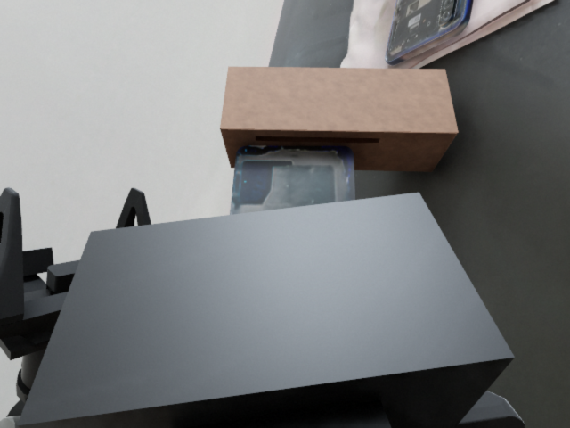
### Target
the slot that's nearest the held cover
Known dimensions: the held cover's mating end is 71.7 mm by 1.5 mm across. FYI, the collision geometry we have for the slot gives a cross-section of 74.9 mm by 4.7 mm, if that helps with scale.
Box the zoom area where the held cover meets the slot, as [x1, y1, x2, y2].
[170, 40, 430, 300]
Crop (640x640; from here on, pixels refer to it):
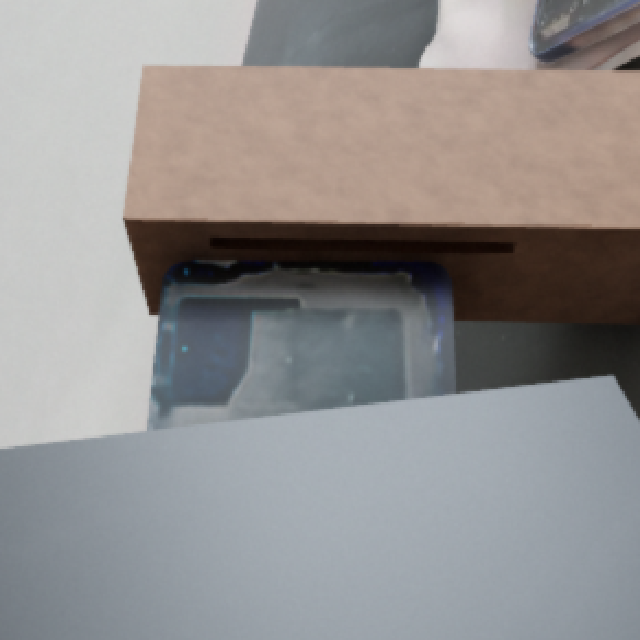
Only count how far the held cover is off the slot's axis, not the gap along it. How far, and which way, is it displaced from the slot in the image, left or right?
14.2 mm left
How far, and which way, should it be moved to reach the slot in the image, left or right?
14.2 mm right
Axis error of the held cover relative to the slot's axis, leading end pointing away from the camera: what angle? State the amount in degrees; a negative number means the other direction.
-0.3
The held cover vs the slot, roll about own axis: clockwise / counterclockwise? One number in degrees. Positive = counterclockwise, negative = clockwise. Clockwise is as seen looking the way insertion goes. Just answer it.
1.4
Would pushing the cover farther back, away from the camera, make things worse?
Yes
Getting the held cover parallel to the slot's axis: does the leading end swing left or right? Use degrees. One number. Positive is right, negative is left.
0.8
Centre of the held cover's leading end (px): [304, 260]
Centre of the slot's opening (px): [361, 245]
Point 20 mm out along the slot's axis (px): [362, 315]
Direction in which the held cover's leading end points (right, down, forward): [0.02, -0.91, 0.42]
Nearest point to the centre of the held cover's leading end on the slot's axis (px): [362, 249]
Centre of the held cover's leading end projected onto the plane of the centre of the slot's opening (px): [304, 257]
